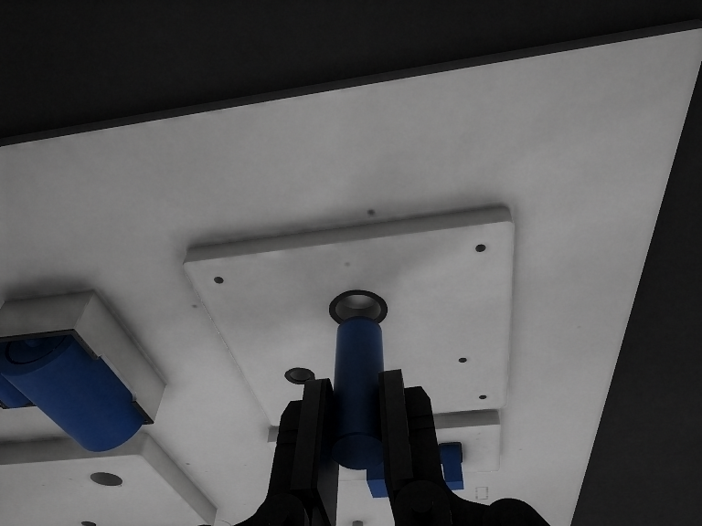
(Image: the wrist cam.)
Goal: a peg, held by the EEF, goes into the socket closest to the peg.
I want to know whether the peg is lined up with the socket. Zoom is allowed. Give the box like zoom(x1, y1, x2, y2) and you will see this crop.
zoom(210, 200, 480, 470)
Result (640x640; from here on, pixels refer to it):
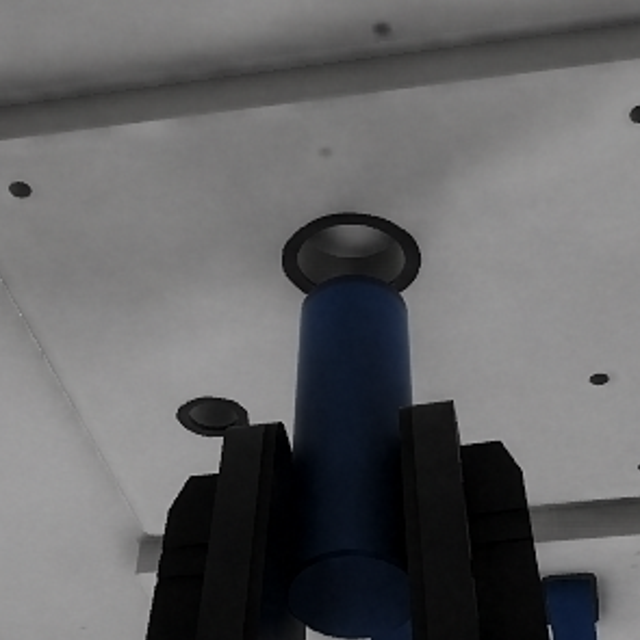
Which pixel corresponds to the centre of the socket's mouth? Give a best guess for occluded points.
(351, 261)
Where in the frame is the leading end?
(354, 314)
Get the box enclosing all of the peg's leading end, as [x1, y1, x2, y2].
[300, 272, 407, 353]
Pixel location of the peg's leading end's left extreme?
(300, 313)
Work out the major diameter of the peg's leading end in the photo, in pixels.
107 px
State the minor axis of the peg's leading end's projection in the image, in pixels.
82 px
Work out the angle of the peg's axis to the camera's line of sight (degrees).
40 degrees
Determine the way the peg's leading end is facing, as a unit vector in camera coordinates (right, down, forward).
[0.02, -0.54, 0.84]
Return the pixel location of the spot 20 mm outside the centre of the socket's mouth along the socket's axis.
(350, 365)
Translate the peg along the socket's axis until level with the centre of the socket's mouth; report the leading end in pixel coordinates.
(354, 259)
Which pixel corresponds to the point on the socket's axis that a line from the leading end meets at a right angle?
(350, 316)
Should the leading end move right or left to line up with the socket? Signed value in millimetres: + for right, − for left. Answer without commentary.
-0.5
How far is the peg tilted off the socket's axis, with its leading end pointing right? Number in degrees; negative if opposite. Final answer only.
0
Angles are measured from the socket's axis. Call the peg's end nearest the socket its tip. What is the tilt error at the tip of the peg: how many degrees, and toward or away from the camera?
11° away from the camera
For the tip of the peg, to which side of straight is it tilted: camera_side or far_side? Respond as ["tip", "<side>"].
["tip", "far_side"]
